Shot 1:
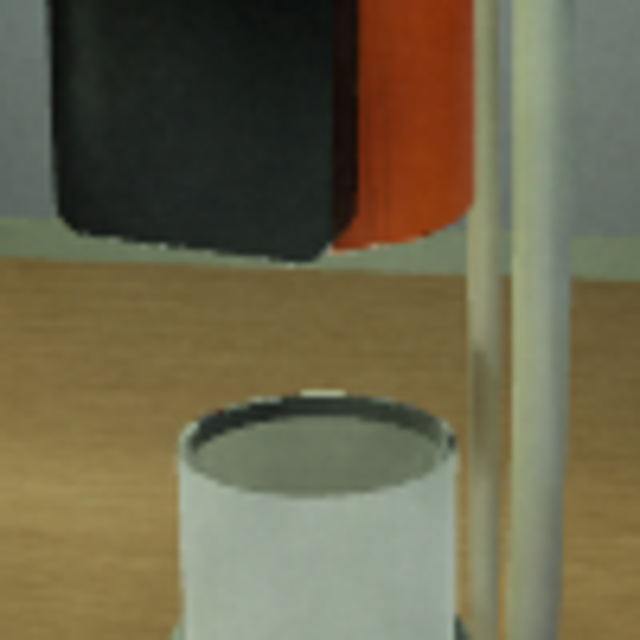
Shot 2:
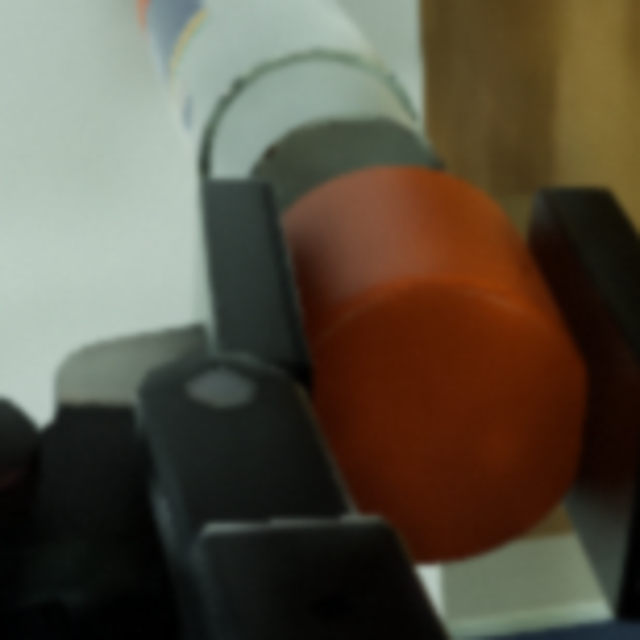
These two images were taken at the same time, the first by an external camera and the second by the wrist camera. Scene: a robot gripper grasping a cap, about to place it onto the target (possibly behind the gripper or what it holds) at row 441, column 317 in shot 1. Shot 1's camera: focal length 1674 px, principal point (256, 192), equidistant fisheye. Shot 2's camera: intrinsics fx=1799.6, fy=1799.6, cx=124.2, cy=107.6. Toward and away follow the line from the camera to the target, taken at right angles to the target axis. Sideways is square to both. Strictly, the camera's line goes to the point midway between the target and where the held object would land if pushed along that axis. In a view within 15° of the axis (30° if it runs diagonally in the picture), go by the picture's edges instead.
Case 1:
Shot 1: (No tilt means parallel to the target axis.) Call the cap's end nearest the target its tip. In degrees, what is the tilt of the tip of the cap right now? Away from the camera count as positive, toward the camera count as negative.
+5°

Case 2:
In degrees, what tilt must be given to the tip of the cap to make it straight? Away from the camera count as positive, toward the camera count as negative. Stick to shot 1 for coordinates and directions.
-5°

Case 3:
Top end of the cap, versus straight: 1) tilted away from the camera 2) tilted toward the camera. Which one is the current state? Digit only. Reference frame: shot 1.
2
